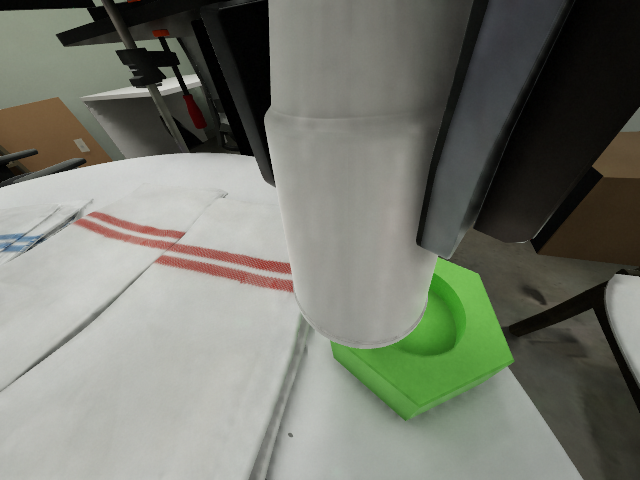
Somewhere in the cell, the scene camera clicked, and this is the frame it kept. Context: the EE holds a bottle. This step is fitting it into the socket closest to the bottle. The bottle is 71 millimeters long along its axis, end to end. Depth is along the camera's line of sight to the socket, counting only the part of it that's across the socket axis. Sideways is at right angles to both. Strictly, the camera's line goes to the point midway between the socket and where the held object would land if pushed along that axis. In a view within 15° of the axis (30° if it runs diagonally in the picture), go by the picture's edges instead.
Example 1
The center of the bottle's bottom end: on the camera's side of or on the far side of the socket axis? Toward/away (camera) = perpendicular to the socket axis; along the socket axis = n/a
Camera's side

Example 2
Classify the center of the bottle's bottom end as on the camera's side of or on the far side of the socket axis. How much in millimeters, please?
17.1 mm to the camera's side

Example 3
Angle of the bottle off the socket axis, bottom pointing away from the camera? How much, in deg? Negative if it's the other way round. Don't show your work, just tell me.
-1

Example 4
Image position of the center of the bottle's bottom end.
(356, 279)

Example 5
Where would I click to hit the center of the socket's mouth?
(408, 301)

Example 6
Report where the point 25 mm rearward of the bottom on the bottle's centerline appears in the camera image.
(355, 223)

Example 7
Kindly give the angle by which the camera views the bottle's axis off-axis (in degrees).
36

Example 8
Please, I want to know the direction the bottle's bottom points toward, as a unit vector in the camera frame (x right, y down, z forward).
[0.12, 0.73, 0.67]

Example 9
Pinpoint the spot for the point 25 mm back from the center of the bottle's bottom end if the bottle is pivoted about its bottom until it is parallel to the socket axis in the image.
(355, 224)

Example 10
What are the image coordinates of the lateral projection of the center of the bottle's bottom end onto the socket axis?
(422, 255)

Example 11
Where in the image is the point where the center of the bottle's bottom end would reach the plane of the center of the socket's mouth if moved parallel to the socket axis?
(356, 322)
